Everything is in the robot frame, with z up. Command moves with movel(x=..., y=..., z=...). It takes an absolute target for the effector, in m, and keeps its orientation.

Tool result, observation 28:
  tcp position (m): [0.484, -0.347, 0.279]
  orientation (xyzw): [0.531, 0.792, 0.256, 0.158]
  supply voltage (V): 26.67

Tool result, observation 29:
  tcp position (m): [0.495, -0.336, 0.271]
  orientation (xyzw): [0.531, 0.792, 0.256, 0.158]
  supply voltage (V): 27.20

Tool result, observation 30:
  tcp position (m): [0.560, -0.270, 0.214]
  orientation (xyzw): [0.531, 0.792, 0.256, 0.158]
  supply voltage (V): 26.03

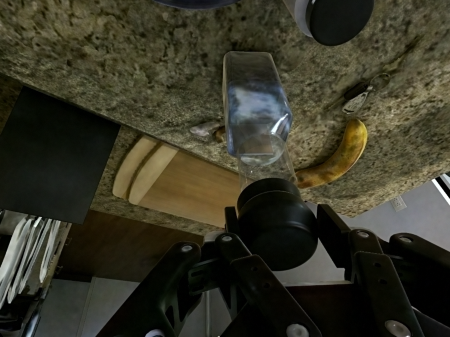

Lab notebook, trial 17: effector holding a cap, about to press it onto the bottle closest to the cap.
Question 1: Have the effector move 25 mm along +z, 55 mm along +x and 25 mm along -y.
movel(x=0.615, y=-0.295, z=0.239)
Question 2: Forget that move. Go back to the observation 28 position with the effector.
movel(x=0.484, y=-0.347, z=0.279)
